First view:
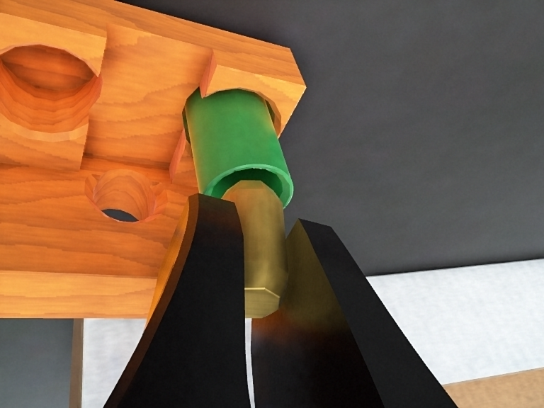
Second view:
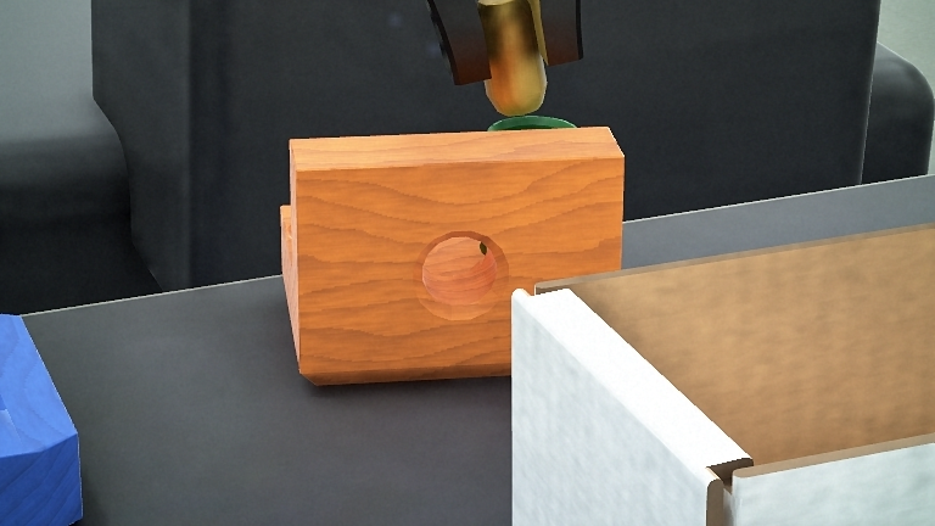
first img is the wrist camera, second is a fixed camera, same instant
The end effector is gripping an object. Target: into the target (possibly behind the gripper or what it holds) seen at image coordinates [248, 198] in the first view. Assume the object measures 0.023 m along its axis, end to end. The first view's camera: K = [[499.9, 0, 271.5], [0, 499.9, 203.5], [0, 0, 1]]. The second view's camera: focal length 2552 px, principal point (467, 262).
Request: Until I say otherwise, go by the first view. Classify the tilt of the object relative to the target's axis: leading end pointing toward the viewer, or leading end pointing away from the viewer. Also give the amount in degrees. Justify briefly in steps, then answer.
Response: If it were straight, the object would be seen about 50° from end-on
It's seen about 45° from end-on
Its back end leans 50 - 45 = 5° toward the viewer, so its leading end points away from the viewer
So: away, 5°
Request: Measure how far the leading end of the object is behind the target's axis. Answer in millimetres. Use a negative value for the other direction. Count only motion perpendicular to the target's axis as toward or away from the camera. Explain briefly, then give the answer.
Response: The first view: leading end at (249, 195), target at (248, 198)
The second view: leading end at (520, 108), target at (533, 131)
Let g be the gap along the axis, d the offset away from the first view's camera, and s the offset to the right in the first view
s ≈ 0.5 mm
In the first view it looks -0.4 mm out along the axis: 0.77 g + 0.64 d = -0.4
In the second view it looks 4.4 mm out along the axis: 0.94 g - 0.26 d + 0.22 s = 4.4
Solving: g = 3.3 mm, d = -4.6 mm
So: -4.6
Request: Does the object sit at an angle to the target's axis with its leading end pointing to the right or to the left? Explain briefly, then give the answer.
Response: Leading end at (249, 195)
20 mm back along its center line: (252, 288)
If it were straight, that would be at (274, 291)
The difference has a component of 20.4 px to the left
At about 6.5 px/mm, that's 20.4 / 6.5 = 3.1 mm
Its back end leans asin(3.1 / 20) = 9° that way, so its leading end points to the right
So: right
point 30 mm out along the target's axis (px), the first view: (284, 343)
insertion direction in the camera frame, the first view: [-0.22, -0.75, 0.62]
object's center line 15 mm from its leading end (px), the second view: (506, 36)
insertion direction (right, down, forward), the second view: [-0.01, 0.92, 0.39]
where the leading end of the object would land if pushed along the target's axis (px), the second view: (520, 124)
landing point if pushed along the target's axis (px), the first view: (246, 182)
